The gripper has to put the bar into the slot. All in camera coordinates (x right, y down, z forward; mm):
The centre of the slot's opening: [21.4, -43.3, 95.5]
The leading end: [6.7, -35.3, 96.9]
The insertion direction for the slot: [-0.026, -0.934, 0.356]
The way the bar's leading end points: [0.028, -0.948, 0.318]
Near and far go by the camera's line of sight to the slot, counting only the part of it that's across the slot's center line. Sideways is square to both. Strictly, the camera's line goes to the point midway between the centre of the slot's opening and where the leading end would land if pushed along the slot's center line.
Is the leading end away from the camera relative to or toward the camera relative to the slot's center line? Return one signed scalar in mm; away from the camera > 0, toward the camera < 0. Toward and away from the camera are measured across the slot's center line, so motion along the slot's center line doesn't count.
1.0
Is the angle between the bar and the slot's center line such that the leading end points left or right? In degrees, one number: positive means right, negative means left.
4
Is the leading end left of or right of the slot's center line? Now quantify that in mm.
15.5 mm left
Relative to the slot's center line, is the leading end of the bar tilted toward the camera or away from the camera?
toward
